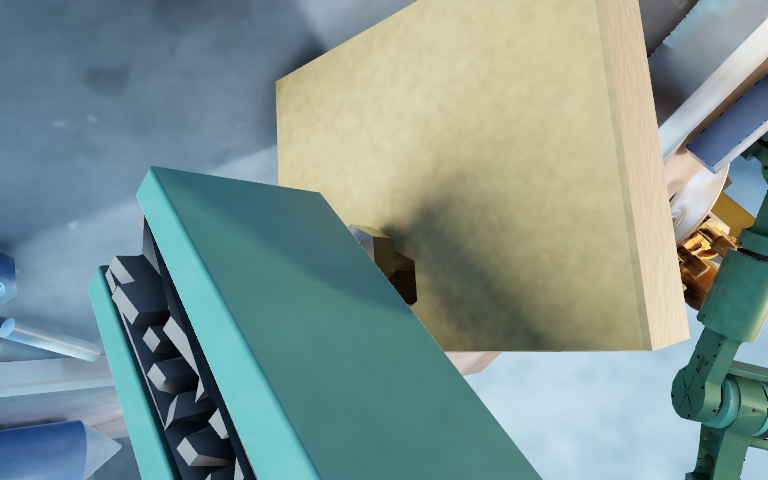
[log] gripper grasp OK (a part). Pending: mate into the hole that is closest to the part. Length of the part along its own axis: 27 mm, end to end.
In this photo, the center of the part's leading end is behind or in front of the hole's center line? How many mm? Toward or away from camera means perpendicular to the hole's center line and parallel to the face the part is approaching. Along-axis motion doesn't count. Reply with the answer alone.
2 mm behind
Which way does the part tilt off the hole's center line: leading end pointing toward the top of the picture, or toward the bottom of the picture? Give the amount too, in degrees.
0°
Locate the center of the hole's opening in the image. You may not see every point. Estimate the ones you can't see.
(388, 284)
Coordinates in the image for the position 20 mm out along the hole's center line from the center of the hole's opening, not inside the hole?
(297, 282)
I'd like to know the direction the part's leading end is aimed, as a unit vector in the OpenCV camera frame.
[0.66, 0.07, 0.75]
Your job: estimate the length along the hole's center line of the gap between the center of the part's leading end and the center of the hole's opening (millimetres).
2
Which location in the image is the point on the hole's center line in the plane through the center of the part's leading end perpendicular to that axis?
(379, 283)
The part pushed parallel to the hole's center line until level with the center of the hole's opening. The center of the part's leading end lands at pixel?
(382, 259)
